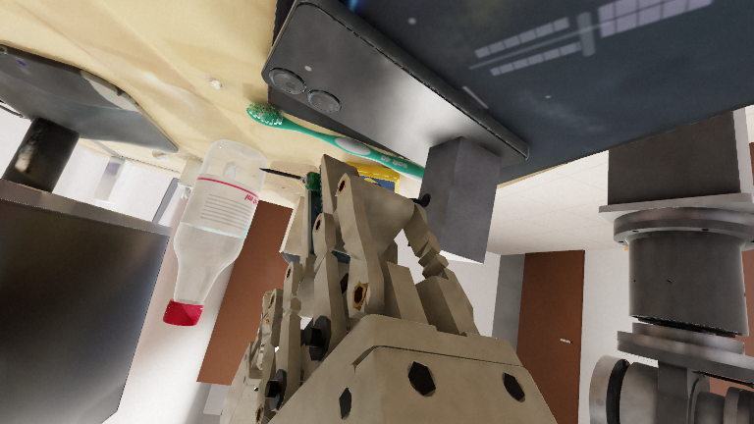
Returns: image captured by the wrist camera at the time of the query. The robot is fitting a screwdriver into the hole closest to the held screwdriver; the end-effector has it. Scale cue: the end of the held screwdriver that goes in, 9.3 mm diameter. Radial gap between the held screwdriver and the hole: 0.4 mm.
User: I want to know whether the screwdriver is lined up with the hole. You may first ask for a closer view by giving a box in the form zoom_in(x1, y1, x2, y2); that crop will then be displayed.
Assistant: zoom_in(370, 140, 470, 240)
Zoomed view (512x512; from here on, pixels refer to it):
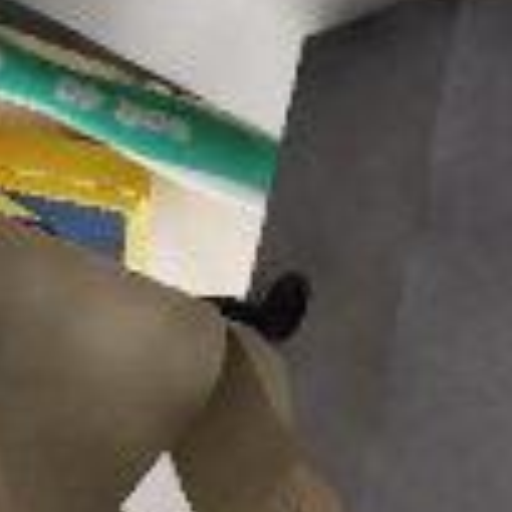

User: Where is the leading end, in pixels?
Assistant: (244, 333)

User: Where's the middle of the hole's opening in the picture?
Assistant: (283, 307)

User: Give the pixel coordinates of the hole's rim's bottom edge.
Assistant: (269, 342)

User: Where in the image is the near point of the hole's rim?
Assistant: (304, 315)

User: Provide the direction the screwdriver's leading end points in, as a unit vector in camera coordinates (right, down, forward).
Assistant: [0.76, 0.14, 0.63]

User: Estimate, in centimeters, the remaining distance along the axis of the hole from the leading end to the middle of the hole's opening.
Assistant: 0.24 cm

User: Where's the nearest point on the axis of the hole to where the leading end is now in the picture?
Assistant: (270, 301)

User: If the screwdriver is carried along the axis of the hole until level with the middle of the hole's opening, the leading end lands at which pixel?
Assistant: (258, 339)

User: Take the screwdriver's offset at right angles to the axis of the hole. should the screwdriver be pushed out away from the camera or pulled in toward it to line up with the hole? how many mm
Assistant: pulled in toward the camera, 2.6 mm

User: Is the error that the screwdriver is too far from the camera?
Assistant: Yes

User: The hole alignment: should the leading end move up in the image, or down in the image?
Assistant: up

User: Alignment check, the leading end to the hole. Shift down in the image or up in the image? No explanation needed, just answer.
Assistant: up

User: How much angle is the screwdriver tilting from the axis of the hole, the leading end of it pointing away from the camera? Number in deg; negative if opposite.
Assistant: 13

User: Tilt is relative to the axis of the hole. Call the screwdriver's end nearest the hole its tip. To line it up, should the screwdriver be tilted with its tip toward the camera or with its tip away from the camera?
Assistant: Tilt it 13° with its tip toward the camera.

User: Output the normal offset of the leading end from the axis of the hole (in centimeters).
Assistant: 0.59 cm
